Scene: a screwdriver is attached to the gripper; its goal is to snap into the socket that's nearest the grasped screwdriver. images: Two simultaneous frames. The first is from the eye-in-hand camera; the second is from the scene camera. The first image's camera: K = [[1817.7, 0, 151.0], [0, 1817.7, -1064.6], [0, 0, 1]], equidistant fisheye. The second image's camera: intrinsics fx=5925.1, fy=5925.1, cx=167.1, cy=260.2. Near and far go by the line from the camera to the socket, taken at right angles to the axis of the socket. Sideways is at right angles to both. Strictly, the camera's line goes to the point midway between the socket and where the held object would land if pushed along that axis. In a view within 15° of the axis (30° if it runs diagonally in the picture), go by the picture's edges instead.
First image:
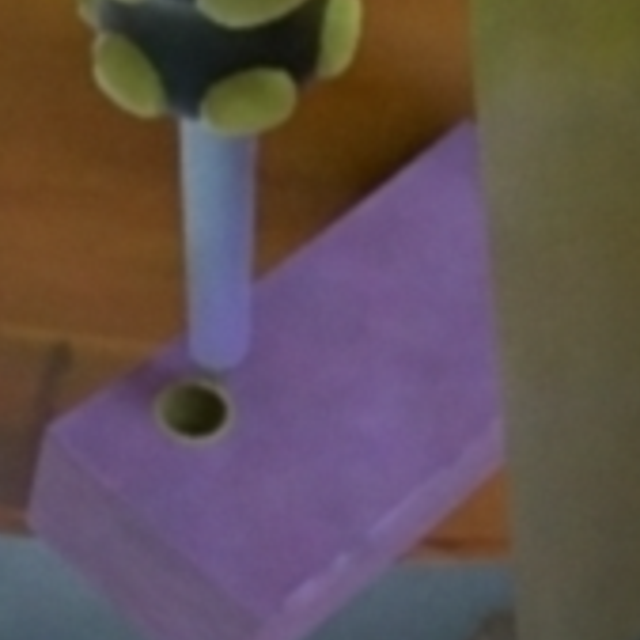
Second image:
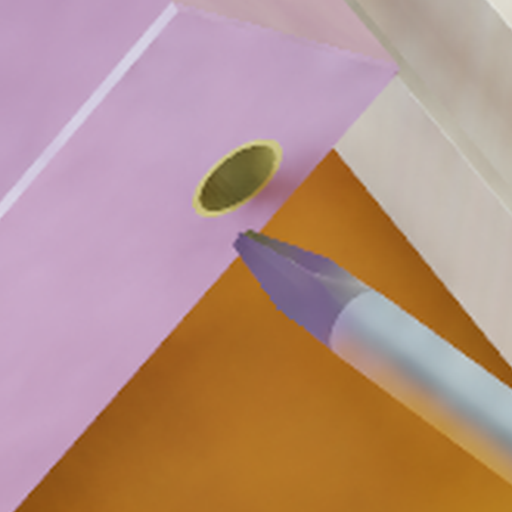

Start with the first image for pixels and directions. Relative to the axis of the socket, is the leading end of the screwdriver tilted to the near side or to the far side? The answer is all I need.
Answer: Far side

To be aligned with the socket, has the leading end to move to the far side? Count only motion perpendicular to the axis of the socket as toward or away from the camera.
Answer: No

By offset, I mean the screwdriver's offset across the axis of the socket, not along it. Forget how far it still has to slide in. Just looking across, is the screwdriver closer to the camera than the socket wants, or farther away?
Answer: farther away

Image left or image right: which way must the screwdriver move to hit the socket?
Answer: Image left

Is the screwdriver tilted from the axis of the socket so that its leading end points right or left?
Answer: Right

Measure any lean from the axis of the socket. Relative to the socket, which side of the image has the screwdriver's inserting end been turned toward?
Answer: Right

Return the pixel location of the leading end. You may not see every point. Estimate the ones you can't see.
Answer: (219, 382)

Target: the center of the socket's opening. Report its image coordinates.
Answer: (194, 410)

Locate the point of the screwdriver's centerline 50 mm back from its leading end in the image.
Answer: (219, 206)

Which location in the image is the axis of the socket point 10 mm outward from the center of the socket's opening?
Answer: (208, 368)

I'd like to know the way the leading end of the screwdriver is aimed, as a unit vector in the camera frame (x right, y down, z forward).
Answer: [0.03, 0.89, 0.45]

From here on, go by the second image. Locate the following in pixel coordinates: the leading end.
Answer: (240, 237)

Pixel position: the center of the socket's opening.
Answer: (237, 178)

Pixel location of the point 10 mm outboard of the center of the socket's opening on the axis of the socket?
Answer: (311, 269)

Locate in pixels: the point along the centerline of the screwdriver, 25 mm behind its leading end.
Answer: (468, 405)

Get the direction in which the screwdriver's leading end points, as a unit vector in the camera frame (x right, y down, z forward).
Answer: [-0.66, -0.50, 0.56]

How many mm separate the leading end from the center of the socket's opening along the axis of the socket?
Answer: 3.6 mm

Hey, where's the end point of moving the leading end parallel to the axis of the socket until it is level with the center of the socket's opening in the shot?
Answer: (214, 204)

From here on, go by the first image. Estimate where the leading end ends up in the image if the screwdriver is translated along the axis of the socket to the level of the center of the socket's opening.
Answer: (213, 397)

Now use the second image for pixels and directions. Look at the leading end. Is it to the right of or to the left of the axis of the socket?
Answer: Left

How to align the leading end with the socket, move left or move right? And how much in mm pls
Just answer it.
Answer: Right, 2.6 mm

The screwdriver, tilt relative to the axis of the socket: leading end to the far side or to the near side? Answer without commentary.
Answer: Far side

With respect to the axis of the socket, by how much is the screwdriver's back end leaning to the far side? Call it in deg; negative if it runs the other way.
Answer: -7
